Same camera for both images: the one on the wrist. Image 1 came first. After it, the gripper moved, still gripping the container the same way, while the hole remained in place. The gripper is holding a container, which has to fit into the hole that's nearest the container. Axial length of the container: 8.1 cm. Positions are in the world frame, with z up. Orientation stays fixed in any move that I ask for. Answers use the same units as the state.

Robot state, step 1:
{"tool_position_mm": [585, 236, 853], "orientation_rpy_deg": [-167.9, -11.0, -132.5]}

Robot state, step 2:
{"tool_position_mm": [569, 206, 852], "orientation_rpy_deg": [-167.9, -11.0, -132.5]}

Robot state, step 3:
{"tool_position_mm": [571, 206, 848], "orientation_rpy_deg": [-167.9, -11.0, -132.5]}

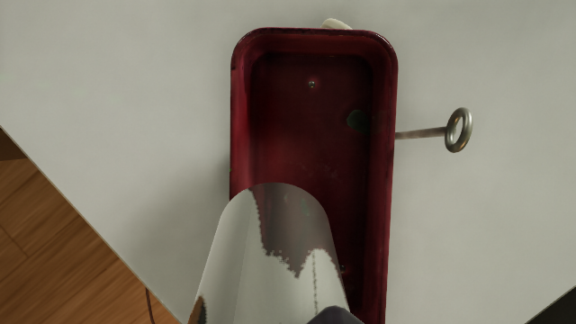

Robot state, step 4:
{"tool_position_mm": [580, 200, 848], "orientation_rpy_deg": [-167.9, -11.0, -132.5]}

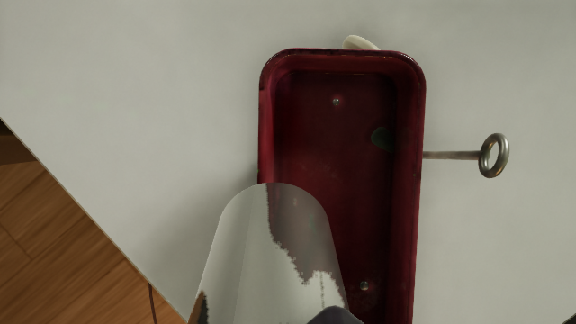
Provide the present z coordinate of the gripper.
848 mm

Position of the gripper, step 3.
[571, 206, 848]
